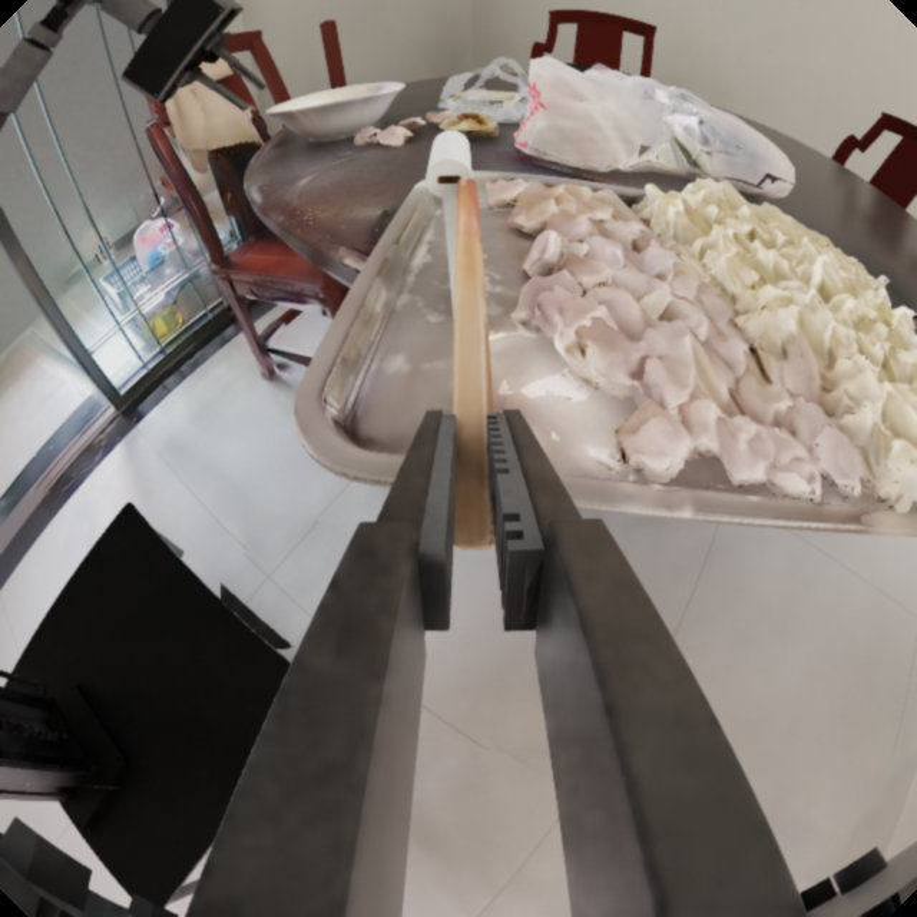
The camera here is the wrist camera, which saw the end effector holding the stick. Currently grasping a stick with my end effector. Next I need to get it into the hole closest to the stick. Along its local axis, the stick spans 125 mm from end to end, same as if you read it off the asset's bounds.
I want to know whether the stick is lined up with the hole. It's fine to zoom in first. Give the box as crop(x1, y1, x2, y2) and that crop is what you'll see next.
crop(390, 130, 540, 280)
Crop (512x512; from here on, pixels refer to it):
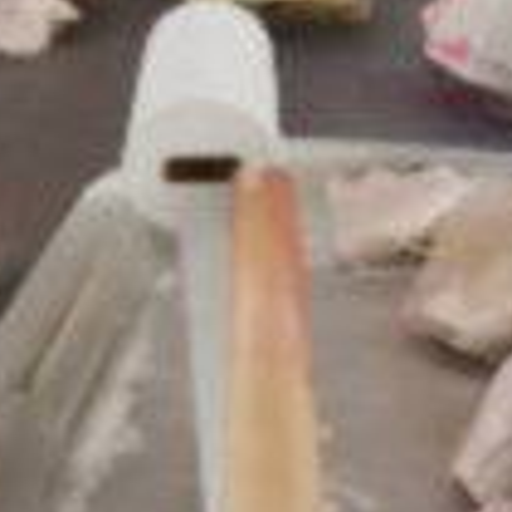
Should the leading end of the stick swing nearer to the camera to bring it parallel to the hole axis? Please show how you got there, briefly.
Leading end at [261, 173]
50 mm back along its center line: [271, 485]
If it were straight, that would be at [270, 385]
The difference has a component of 106.7 px further from the camera
At about 10.7 px/mm, that's 106.7 / 10.7 = 10.0 mm
Its tail end leans asin(10.0 / 50) = 12° that way, so its leading end points nearer to the camera
So: no
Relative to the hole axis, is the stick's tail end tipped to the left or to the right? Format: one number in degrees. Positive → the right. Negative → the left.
0
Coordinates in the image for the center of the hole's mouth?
[201, 169]
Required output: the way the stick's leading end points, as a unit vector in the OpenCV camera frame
[0.00, -0.93, 0.38]
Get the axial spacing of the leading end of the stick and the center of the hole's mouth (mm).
1.8
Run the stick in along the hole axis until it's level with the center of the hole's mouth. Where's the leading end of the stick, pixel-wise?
[261, 167]
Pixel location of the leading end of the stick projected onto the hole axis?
[201, 174]
